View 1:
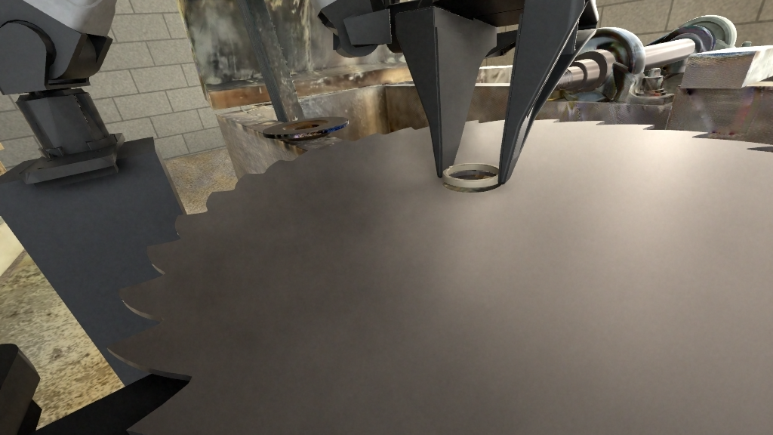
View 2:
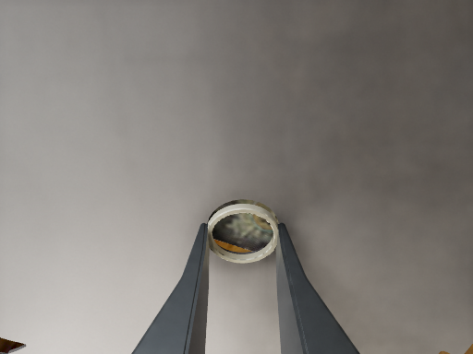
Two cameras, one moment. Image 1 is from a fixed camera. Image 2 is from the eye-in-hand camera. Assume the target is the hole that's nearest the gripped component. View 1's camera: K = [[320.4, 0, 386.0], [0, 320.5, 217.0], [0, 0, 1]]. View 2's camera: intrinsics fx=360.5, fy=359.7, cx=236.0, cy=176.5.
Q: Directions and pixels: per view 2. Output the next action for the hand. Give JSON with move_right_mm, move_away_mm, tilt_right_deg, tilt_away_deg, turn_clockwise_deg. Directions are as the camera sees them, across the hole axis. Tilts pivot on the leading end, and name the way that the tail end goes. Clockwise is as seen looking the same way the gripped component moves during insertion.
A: {"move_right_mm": 0.2, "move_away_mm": -0.3, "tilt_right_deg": 0, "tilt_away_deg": -2, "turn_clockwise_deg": 0}
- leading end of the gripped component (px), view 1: [472, 177]
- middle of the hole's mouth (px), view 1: [471, 181]
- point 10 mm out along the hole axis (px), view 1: [472, 162]
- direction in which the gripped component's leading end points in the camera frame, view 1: [0.09, 0.90, 0.42]
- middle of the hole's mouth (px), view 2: [242, 228]
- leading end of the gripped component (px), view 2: [242, 232]
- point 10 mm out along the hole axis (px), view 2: [243, 244]
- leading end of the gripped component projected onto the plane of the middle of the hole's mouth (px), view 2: [242, 229]
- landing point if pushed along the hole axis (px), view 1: [472, 180]

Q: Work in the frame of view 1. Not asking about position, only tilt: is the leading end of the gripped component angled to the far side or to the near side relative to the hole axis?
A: near side
